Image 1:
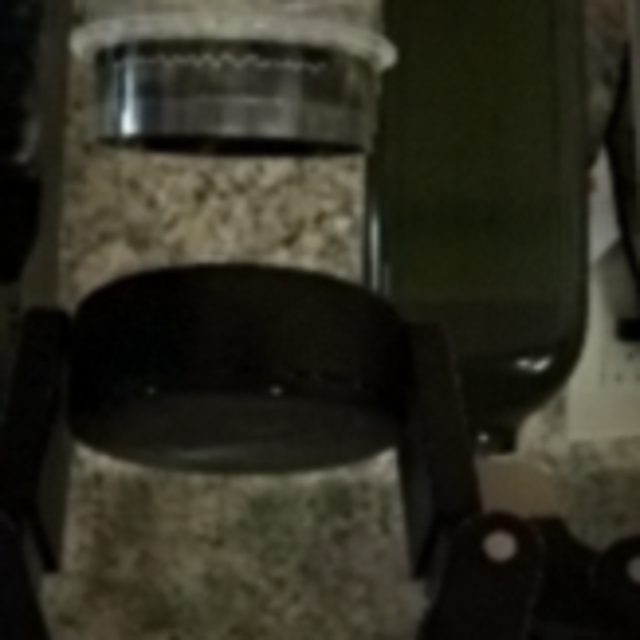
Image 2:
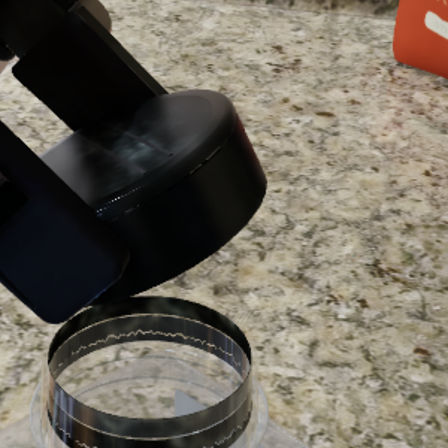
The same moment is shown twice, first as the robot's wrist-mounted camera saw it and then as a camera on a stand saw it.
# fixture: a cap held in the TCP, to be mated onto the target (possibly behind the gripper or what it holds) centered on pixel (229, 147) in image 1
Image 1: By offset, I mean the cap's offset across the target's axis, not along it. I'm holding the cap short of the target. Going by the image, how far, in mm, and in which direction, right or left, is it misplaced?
2 mm, right
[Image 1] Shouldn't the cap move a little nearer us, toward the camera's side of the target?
No
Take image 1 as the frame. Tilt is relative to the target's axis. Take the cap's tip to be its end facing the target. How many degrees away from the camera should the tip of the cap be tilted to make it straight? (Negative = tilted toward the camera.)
-26.9°
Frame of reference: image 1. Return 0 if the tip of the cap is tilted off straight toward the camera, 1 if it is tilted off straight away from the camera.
1
